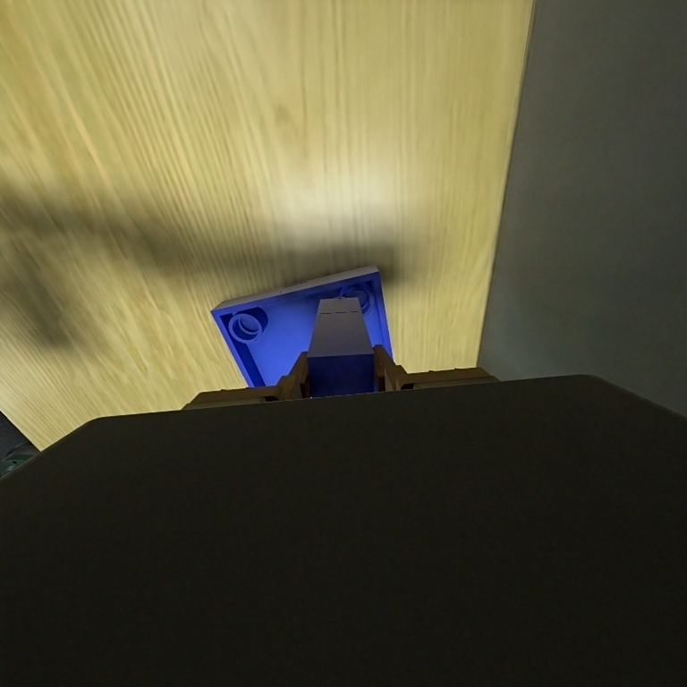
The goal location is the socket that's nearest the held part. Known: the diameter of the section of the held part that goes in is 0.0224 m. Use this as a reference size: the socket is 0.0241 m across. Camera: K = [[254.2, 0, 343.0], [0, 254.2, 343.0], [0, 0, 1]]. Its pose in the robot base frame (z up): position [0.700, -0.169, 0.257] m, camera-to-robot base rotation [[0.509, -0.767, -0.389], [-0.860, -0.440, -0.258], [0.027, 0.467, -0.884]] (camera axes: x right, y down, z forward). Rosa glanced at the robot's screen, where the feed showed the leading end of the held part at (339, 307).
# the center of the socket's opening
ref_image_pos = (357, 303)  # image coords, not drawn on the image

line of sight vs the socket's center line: 19°
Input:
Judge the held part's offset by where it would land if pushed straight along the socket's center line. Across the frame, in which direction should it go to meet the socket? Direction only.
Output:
right
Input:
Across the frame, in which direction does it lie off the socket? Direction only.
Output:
left
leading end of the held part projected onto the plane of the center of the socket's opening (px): (339, 303)
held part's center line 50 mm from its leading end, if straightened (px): (340, 330)
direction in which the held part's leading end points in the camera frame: [-0.02, -0.41, 0.91]
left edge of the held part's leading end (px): (328, 308)
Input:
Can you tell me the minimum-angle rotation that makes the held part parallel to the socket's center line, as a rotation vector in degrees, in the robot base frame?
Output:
[2, -3, 0]
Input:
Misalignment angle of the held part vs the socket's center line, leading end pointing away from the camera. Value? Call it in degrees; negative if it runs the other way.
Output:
3
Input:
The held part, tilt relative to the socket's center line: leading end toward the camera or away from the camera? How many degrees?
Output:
away, 3°
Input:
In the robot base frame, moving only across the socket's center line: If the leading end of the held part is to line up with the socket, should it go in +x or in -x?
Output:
+x
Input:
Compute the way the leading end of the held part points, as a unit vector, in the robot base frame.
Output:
[-0.05, -0.03, -1.00]
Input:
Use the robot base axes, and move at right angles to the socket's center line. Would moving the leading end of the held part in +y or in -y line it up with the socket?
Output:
-y
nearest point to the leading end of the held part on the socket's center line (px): (358, 306)
